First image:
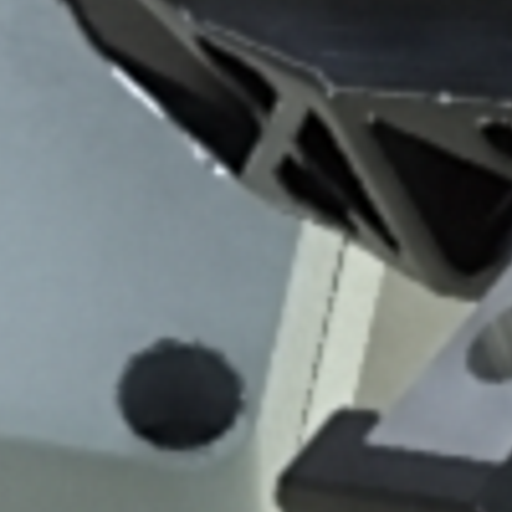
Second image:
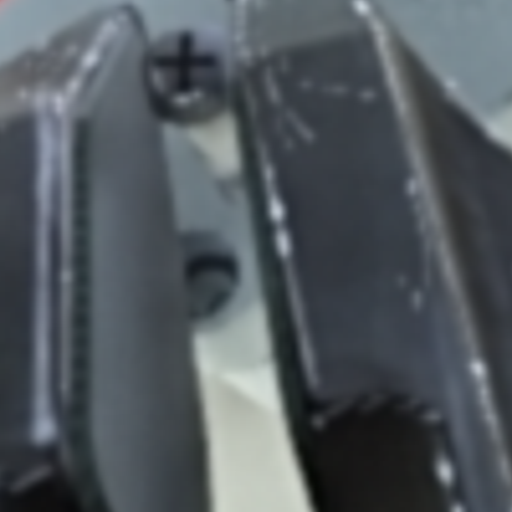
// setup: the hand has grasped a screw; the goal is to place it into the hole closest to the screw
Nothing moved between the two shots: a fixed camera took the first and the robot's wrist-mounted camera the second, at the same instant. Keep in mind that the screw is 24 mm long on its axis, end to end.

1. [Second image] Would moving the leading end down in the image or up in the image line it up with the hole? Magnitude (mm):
down, 3.2 mm
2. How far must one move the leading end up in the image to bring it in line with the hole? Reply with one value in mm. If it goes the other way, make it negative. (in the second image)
-3.2
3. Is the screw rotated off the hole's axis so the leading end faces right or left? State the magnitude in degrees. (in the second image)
right, 1 deg
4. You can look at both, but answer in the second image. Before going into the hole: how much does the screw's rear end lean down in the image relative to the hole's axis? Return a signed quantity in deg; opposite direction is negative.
-6
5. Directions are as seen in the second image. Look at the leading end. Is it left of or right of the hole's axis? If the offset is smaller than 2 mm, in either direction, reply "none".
right
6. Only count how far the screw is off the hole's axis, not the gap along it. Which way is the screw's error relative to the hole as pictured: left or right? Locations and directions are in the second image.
Right
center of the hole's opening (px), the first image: [179, 393]
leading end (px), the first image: [228, 154]
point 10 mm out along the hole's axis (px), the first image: [179, 308]
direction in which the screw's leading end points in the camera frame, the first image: [0.07, 0.67, 0.74]
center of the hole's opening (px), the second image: [194, 274]
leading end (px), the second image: [248, 187]
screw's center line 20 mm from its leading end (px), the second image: [197, 85]
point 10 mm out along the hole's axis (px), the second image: [172, 249]
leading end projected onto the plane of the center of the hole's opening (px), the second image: [275, 234]
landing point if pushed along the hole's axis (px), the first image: [227, 296]
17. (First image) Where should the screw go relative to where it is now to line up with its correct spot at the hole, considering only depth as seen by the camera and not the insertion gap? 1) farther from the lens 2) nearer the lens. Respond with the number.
2
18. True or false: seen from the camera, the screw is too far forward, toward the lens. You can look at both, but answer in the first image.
False
